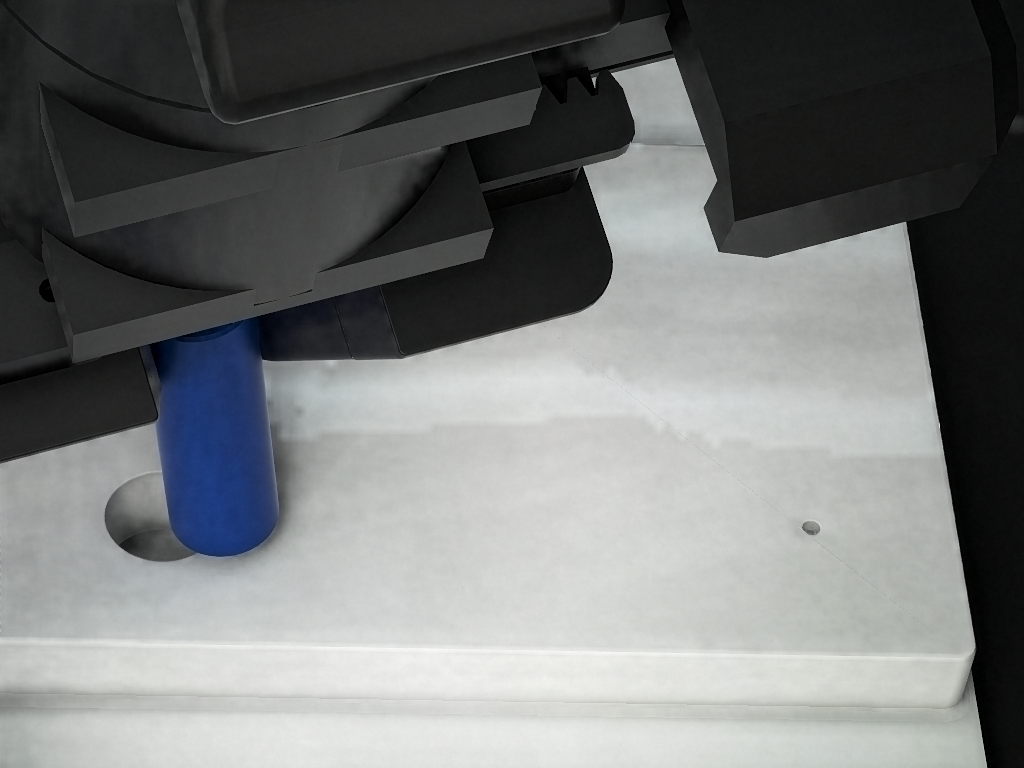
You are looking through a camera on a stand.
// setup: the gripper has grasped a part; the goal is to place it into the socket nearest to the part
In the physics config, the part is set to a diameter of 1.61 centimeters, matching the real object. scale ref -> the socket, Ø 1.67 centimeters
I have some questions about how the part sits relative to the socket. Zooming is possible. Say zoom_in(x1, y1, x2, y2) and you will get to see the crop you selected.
zoom_in(50, 260, 400, 610)
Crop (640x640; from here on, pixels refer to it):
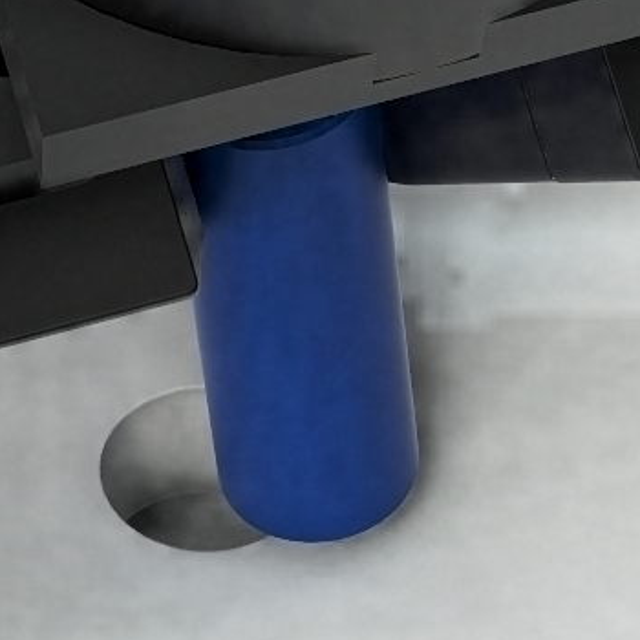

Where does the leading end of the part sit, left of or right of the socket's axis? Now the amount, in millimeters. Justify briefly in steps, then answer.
Leading end at x=318, y=465, socket at x=206, y=467
Gap along the axis ≈ 1.9 mm
Pushed straight in, it lands at x=318, y=480
Its miss has a component of 112.0 px right
Scale that way ≈ 12.51 px/mm
Offset = 112.0 / 12.51 = 9.0 mm
So: right, 9.0 mm

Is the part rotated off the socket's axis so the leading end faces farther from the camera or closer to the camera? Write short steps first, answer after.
Leading end at x=318, y=465
30 mm back along its center line: x=287, y=227
If it were straight, that would be at x=328, y=217
The difference has a component of 9.6 px closer to the camera
At about 9.8 px/mm, that's 9.6 / 9.8 = 1.0 mm
Its top leans asin(1.0 / 30) = 2° that way, so its leading end points farther from the camera
So: farther

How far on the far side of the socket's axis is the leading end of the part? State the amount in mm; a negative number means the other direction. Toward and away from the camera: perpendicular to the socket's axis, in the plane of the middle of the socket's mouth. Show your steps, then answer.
Leading end at x=318, y=465, socket at x=206, y=467
Gap along the axis ≈ 1.9 mm
Pushed straight in, it lands at x=318, y=480
Its miss has a component of 10.8 px closer to the camera
Scale that way ≈ 9.66 px/mm
Offset = 10.8 / 9.66 = 1.1 mm
So: -1.1

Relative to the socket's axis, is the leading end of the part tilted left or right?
right

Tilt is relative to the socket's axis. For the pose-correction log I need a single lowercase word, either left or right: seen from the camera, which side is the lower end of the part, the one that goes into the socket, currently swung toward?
right
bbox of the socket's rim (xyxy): [100, 387, 311, 549]
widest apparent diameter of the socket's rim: 211 px
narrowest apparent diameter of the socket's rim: 161 px
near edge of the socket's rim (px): x=203, y=549
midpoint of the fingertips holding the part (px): x=247, y=161
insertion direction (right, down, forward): [-0.09, 0.66, 0.74]
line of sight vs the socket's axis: 39°
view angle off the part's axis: 38°
